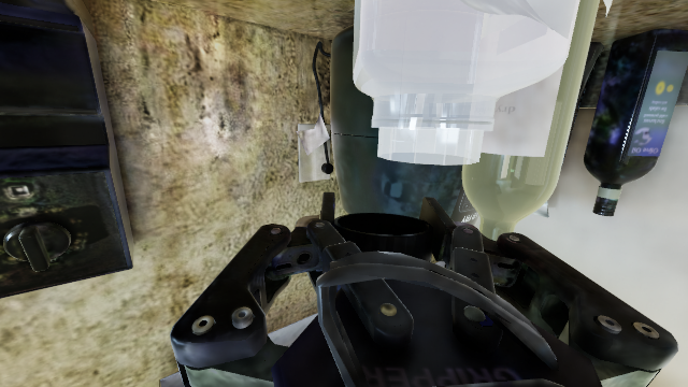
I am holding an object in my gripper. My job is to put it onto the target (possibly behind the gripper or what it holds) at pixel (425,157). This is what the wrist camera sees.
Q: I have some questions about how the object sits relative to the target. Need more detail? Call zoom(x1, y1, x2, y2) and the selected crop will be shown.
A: zoom(230, 90, 510, 370)
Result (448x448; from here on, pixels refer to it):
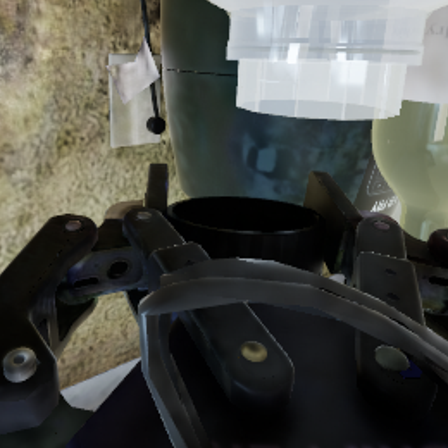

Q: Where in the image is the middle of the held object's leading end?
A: (243, 211)

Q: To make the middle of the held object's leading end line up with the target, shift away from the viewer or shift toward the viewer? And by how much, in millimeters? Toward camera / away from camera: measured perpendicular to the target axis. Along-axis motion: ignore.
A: Unclear from this view: probably between 16 mm toward and 2 mm away. A closer look or another angle would help.

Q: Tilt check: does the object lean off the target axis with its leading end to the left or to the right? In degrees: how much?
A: left, 1°

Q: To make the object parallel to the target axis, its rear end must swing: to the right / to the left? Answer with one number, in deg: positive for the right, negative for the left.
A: -1

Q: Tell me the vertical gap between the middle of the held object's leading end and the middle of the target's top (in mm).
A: 38 mm

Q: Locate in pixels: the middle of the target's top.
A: (313, 107)

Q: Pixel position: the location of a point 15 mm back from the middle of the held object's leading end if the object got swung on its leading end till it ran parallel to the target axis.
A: (241, 250)

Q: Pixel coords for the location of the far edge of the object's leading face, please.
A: (249, 196)

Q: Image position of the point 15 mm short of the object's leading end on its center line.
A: (241, 253)

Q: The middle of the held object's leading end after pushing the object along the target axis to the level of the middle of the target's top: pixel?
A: (250, 104)

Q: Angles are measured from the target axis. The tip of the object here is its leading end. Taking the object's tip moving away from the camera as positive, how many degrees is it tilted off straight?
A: 7°

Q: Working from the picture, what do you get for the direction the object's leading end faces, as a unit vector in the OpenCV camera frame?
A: [0.03, -0.99, -0.13]

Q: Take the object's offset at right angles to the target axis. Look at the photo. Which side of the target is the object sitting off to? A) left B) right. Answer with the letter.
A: A

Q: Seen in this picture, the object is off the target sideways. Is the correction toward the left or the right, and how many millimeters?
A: Toward the right, 20 mm
